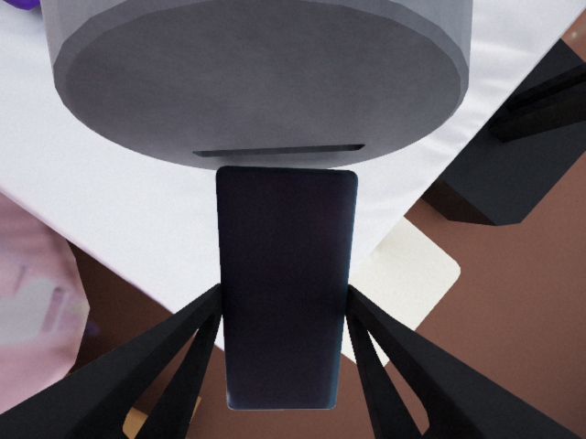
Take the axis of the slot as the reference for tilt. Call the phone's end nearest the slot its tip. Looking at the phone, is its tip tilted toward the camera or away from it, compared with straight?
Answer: toward
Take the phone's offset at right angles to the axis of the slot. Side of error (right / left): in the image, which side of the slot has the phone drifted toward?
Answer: Right
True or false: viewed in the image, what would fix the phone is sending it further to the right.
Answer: False
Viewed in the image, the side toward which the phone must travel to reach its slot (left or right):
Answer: Left
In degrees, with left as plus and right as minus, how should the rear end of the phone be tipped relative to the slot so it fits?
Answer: -4°
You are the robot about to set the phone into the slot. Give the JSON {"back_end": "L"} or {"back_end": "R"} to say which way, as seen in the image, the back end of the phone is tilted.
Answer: {"back_end": "L"}
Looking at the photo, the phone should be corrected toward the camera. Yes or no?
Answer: Yes
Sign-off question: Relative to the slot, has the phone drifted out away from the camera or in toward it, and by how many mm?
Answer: Out away from the camera, 12.0 mm
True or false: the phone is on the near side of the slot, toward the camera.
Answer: False
